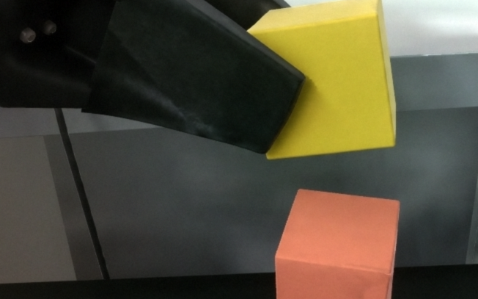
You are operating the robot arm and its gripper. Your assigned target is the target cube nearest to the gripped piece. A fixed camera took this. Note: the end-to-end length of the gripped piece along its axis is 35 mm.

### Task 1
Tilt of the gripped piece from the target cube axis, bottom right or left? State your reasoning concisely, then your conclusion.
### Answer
Bottom at [336, 131]
30 mm back along its center line: [319, 28]
If it were straight, that would be at [339, 33]
The difference has a component of 19.8 px left
At about 3.74 px/mm, that's 19.8 / 3.74 = 5.3 mm
Its back end leans asin(5.3 / 30) = 10° that way, so its bottom points right
=> Right
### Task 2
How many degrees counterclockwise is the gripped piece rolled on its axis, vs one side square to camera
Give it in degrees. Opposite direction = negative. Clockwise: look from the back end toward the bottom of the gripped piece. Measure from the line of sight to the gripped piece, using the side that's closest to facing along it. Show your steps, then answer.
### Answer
Across its bottom, its midline runs from [278, 138] to [396, 125]
Square to the camera, that would run from [277, 141] to [395, 122]
So it's rolled about 8° clockwise
=> -8
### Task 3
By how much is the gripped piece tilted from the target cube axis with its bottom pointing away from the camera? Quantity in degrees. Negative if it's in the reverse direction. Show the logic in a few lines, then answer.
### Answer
If it were straight, the gripped piece would be seen about 59° from end-on
It's seen about 71° from end-on
Its back end leans 71 - 59 = 12° away from the camera, so its bottom points towards the camera
=> -12
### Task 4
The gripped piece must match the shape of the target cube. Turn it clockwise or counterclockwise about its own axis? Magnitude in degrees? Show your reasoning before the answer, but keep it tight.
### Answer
Across its bottom, its midline runs from [278, 138] to [396, 125]
Matched to the target cube, that would run from [279, 136] to [395, 126]
So it's rolled about 4° counterclockwise
=> 4° clockwise
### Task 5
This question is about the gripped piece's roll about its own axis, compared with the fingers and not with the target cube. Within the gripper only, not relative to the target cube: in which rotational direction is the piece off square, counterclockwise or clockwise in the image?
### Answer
Counterclockwise
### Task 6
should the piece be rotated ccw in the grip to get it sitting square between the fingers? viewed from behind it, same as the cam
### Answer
no
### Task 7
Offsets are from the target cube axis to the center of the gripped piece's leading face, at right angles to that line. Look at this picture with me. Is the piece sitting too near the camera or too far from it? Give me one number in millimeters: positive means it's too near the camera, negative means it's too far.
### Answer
+1.8 mm
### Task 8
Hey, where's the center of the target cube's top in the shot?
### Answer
[341, 226]
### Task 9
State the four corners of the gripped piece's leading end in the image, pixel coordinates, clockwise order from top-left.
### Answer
[287, 118], [396, 106], [396, 147], [266, 161]
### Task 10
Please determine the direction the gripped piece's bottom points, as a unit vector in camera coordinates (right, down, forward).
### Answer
[0.16, 0.95, 0.28]
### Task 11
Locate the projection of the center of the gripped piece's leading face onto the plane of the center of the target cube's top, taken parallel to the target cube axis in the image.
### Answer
[333, 229]
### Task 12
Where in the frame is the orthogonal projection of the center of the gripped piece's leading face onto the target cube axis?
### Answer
[344, 128]
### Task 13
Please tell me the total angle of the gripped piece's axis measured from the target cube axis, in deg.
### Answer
15
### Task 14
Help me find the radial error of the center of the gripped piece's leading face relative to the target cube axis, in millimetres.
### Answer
3.0
